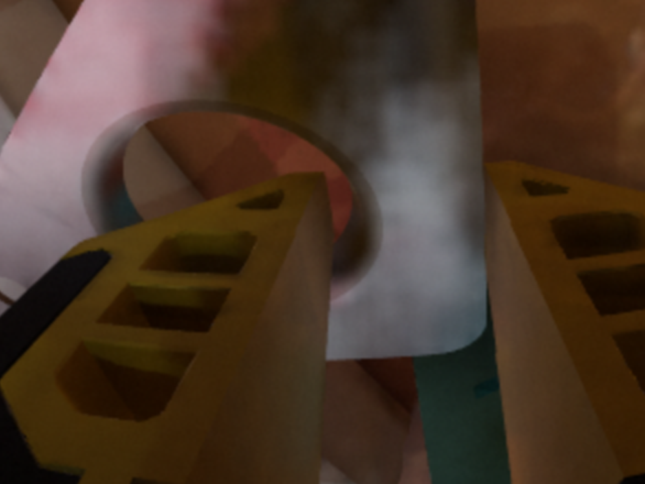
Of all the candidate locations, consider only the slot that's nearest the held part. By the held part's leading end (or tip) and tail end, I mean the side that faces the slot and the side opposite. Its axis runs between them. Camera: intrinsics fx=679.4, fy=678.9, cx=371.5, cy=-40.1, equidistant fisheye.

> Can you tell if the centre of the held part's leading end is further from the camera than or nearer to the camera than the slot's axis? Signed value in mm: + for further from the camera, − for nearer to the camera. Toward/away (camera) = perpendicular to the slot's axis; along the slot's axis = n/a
3.0

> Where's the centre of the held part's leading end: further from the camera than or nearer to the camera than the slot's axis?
Further

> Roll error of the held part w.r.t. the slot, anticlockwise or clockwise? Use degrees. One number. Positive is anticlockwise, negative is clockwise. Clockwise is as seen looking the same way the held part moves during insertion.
1

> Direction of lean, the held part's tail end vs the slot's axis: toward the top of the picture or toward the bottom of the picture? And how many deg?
Up, 1°

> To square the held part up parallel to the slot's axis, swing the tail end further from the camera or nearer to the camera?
Nearer
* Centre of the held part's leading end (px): [471, 339]
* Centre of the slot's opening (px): [536, 363]
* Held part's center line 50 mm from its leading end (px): [213, 212]
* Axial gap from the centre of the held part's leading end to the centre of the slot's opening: 16.6 mm
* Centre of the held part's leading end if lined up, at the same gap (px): [483, 344]
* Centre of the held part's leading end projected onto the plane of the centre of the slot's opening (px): [524, 359]
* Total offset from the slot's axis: 3.0 mm
